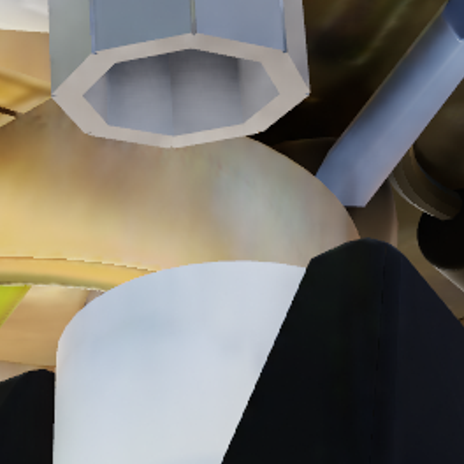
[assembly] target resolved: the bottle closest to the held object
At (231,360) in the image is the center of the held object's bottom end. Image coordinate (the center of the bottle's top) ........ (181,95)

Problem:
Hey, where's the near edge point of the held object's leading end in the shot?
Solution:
(228,261)
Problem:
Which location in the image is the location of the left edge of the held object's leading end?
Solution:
(57,366)
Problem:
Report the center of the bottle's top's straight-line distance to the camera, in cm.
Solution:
8.3 cm
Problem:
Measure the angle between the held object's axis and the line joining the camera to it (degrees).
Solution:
59 degrees
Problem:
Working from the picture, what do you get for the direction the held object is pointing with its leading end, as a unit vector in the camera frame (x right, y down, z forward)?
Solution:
[-0.03, -0.84, 0.54]
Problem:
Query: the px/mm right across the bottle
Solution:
20.8
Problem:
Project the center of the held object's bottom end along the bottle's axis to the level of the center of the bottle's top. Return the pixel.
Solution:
(215,113)
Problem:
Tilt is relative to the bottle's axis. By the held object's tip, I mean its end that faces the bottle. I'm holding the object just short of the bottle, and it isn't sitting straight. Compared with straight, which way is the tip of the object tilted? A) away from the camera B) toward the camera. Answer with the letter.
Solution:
A
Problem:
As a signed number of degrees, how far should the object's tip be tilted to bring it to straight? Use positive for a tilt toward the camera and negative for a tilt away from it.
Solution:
+15°
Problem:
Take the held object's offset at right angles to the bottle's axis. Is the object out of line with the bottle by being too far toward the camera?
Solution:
No
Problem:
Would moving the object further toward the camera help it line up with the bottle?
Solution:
Yes
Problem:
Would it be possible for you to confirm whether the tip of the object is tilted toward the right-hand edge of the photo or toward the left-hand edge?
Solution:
It is tilted toward the right-hand edge.
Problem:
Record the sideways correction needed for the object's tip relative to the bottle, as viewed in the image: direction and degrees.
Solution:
Left, 2°
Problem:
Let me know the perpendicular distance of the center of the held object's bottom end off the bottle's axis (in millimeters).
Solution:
3 mm
